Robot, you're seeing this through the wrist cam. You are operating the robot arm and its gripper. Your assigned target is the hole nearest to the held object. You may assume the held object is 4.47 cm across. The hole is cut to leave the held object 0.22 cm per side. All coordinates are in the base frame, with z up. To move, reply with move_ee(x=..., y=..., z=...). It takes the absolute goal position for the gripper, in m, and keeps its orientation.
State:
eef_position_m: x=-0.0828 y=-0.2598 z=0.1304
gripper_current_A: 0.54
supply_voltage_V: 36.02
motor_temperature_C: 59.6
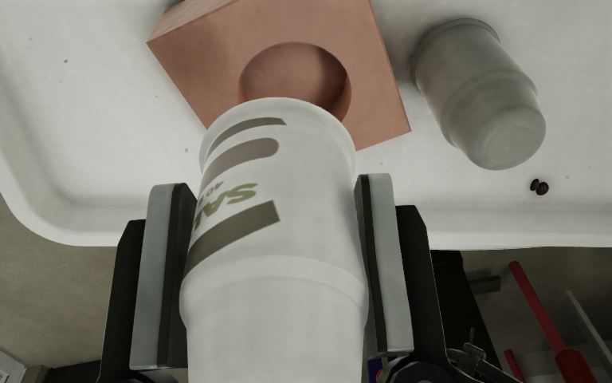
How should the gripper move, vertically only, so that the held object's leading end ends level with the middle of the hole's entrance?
move_ee(x=-0.0828, y=-0.2598, z=0.0647)
